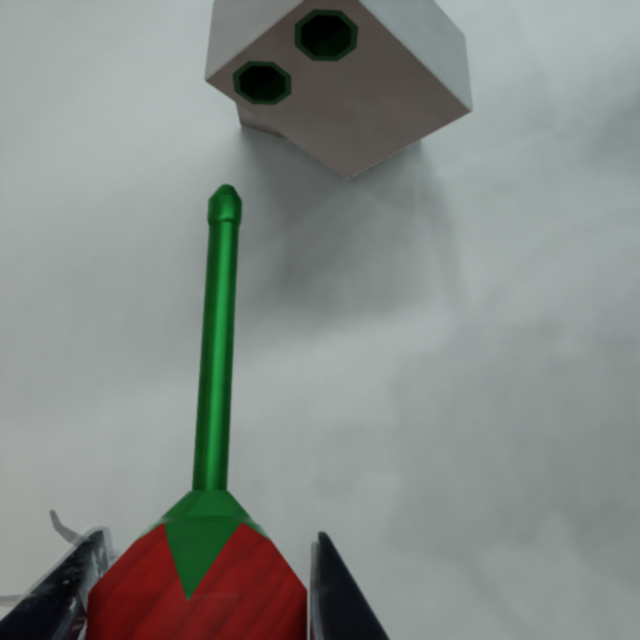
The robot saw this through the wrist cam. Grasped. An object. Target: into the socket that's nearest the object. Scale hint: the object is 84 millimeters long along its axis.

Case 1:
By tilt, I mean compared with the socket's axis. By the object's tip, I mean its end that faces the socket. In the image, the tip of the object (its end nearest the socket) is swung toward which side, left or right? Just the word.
left
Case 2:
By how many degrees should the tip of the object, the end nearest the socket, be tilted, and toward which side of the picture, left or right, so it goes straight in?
2° to the right
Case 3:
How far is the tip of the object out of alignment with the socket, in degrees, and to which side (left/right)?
2 degrees, left
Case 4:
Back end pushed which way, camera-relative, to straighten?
Toward the camera.
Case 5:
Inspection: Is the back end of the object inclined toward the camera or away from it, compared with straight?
The back end is inclined 3° away from the camera.
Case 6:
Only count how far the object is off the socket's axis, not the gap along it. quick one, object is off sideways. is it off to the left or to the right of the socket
to the left
